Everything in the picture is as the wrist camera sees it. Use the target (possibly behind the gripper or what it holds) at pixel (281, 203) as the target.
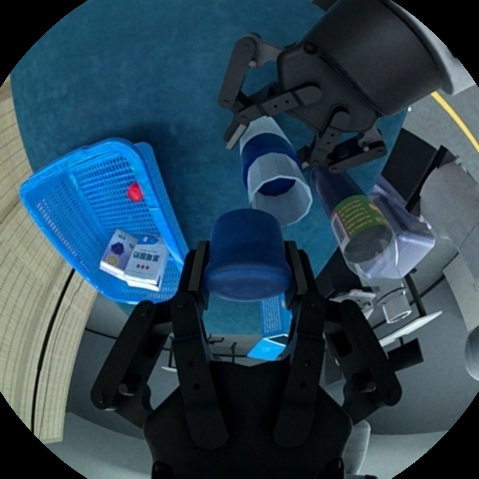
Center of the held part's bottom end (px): (246, 233)
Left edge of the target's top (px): (249, 208)
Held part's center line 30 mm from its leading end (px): (247, 275)
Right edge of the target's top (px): (312, 200)
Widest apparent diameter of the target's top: 63 px
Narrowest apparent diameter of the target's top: 50 px
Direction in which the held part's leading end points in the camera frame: [0.00, -0.80, 0.61]
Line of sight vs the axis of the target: 38 degrees
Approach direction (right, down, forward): [0.00, -0.73, 0.68]
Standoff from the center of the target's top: 0.58 cm
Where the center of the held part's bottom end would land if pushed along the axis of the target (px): (246, 227)

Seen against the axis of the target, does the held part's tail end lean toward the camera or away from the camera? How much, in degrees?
Away, 6 degrees

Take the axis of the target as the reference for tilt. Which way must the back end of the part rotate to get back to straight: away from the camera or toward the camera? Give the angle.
Toward the camera, 6°

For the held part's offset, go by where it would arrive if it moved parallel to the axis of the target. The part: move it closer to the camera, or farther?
Closer

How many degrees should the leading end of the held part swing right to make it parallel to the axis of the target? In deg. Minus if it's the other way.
-1

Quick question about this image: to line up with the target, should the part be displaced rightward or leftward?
It should be displaced rightward.
